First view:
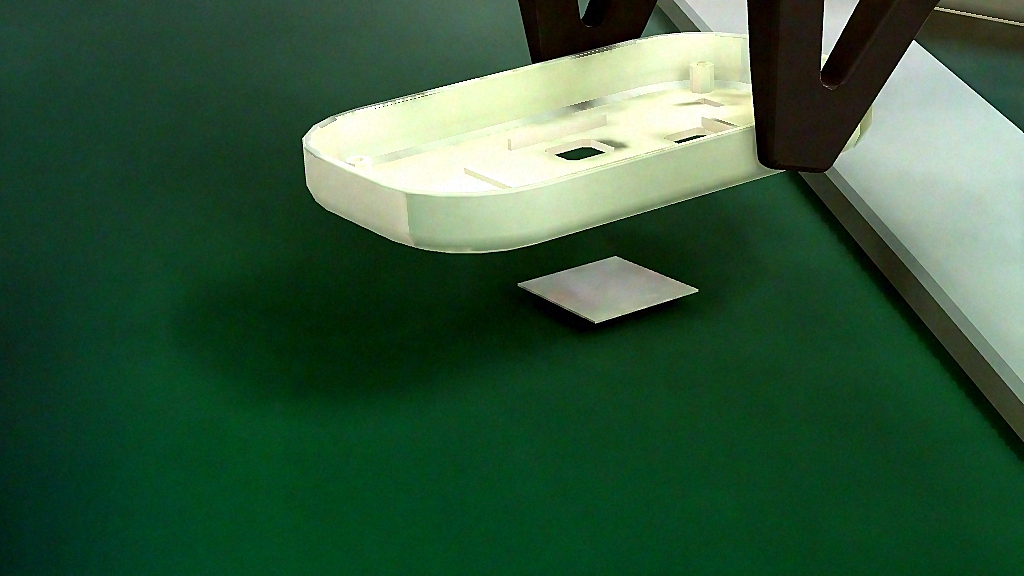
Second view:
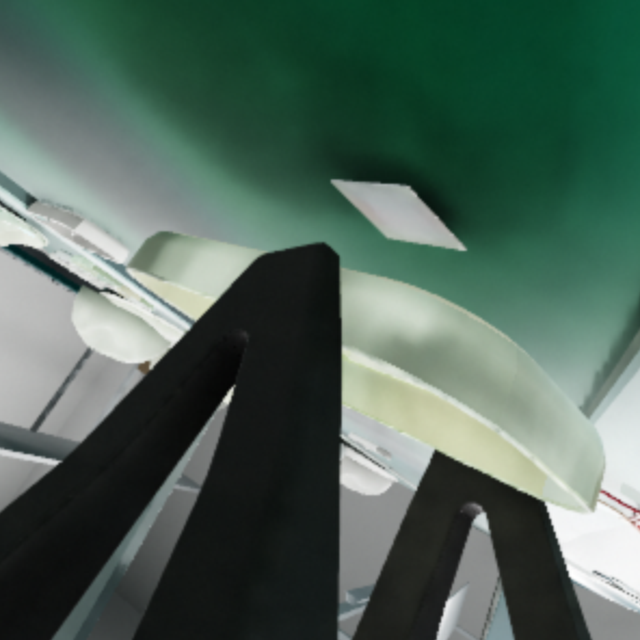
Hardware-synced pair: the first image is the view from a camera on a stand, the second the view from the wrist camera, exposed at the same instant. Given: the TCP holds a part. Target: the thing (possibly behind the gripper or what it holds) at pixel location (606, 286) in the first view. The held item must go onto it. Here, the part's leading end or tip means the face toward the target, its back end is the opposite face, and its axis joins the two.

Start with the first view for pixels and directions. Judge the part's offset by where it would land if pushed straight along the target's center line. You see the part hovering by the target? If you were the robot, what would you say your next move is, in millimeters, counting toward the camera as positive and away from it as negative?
-2.6 mm

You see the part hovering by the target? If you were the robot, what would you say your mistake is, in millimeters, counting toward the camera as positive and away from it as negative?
+2.6 mm

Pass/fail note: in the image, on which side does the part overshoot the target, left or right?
Left

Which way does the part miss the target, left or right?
left

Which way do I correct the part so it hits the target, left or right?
right
